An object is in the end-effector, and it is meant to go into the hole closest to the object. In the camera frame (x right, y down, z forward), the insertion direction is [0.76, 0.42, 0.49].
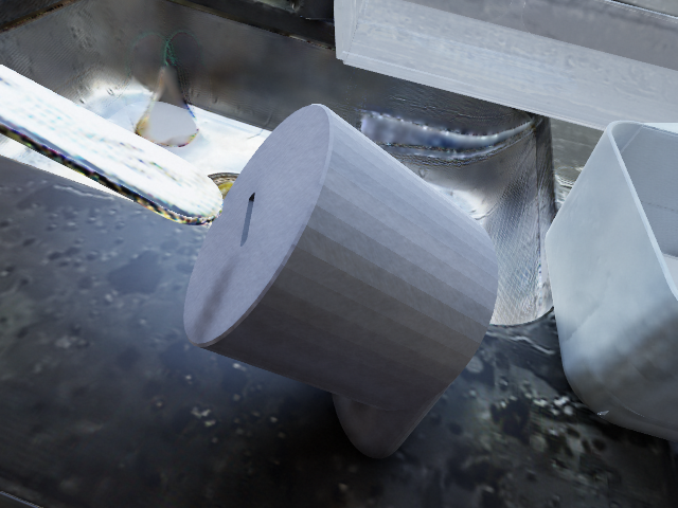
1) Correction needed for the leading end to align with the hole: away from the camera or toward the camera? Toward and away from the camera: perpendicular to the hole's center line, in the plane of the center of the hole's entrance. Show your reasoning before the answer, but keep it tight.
Leading end at (221,211), hole at (247,218)
Gap along the axis ≈ 7.8 mm
Pushed straight in, it lands at (249,226)
Its miss has a component of 5.4 px toward the camera
Scale that way ≈ 1.16 px/mm
Offset = 5.4 / 1.16 = 4.7 mm
Final answer: away
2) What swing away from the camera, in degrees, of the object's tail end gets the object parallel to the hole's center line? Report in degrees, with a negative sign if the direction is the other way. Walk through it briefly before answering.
If it were straight, the object would be seen about 77° from end-on
It's seen about 82° from end-on
Its tail end leans 82 - 77 = 5° away from the camera, so its leading end points toward the camera
Final answer: -5
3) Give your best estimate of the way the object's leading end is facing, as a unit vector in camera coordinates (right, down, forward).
[0.80, 0.44, 0.41]
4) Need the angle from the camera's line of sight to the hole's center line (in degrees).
73 degrees
